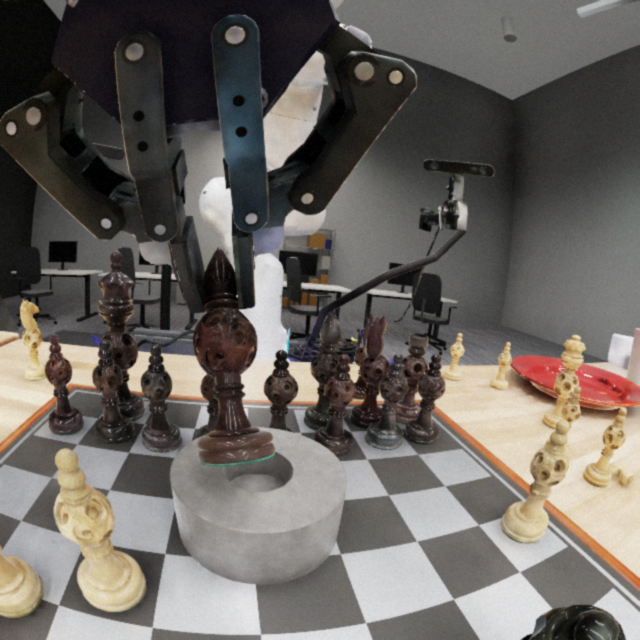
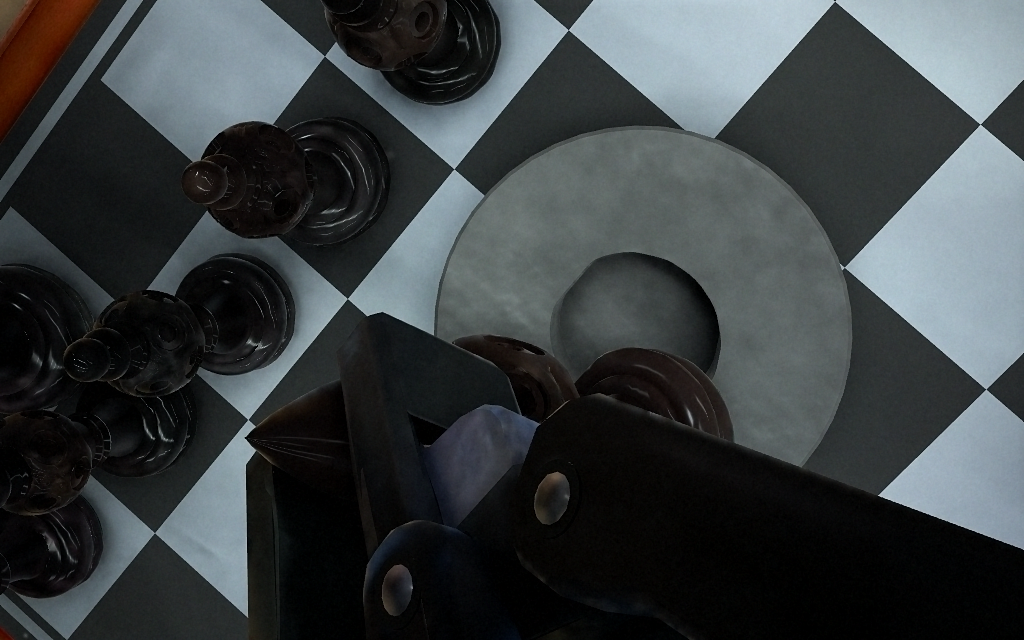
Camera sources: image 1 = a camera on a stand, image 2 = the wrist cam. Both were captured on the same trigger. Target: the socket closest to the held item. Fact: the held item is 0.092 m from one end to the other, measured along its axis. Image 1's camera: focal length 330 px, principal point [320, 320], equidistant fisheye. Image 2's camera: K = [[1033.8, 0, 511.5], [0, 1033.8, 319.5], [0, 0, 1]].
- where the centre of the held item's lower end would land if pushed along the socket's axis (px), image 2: [660, 420]
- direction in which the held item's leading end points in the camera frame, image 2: [0.59, 0.09, 0.80]
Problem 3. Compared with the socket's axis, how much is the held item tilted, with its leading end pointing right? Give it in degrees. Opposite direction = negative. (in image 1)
9
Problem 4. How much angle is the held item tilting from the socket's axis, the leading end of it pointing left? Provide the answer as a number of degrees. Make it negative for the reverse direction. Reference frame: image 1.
-9
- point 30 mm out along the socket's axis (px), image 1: [260, 409]
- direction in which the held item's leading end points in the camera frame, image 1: [0.15, 0.95, -0.27]
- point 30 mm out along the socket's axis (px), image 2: [625, 363]
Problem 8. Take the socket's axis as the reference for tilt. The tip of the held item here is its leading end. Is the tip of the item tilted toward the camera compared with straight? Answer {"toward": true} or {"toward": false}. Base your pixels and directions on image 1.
{"toward": true}
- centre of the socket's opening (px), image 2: [635, 337]
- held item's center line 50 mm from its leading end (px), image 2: [485, 438]
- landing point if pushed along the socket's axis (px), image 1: [238, 487]
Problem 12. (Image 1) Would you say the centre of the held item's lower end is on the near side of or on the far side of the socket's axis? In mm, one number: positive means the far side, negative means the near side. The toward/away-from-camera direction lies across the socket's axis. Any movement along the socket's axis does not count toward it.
-14.3
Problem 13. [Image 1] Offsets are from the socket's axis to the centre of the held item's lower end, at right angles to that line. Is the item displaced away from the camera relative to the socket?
No
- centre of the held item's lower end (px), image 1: [237, 459]
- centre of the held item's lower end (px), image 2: [657, 438]
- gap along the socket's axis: 14.4 mm
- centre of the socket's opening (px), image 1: [258, 468]
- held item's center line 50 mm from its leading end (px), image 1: [223, 335]
